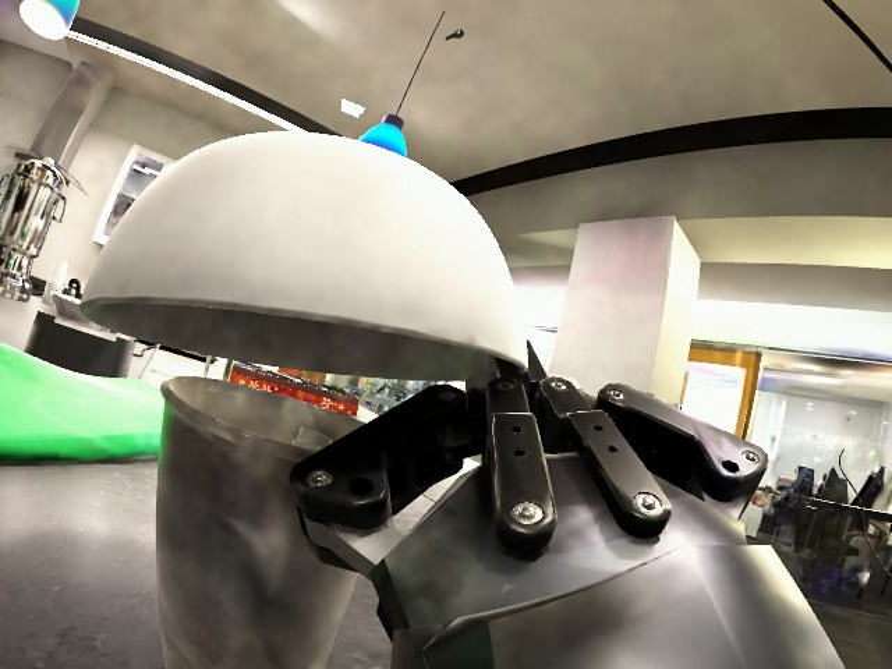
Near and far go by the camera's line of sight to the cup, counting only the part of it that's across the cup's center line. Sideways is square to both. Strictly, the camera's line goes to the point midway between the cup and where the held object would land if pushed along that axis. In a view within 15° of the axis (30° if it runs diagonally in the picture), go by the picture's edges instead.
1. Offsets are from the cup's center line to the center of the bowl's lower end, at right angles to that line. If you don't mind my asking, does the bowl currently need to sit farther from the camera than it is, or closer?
closer
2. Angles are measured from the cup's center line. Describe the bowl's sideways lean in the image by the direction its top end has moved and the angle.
Left, 9°
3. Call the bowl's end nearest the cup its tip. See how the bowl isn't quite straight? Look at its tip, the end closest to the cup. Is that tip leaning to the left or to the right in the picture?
Right
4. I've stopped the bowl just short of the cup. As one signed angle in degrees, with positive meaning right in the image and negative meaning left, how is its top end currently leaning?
-9°
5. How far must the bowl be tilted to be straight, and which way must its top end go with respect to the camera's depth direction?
7 degrees, top end toward the camera
